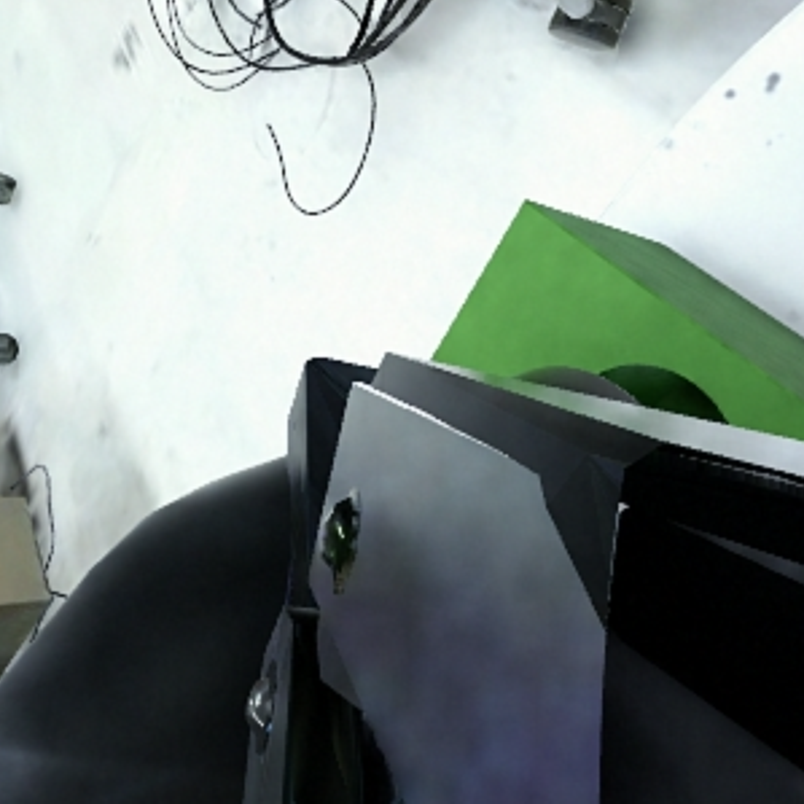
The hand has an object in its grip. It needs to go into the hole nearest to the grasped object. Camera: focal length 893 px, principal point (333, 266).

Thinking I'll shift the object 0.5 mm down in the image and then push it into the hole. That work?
No. That move goes the wrong way. Swing the object's tail end 15 degrees up in the image and 4 degrees away from the camera, pivoting on its leading end. Move the object 0.5 mm up in the image. Then guide it straight in.
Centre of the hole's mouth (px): (637, 469)
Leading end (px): (573, 473)
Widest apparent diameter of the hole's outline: 220 px
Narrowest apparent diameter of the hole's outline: 191 px
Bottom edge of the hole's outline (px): (645, 581)
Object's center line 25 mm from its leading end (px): (476, 530)
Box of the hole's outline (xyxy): [548, 364, 742, 581]
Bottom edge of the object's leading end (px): (595, 584)
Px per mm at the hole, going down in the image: 6.6
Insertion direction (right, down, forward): [0.74, 0.15, 0.65]
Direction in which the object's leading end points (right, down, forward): [0.67, -0.10, 0.74]
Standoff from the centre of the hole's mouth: 18.2 mm
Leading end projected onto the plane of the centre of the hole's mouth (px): (639, 473)
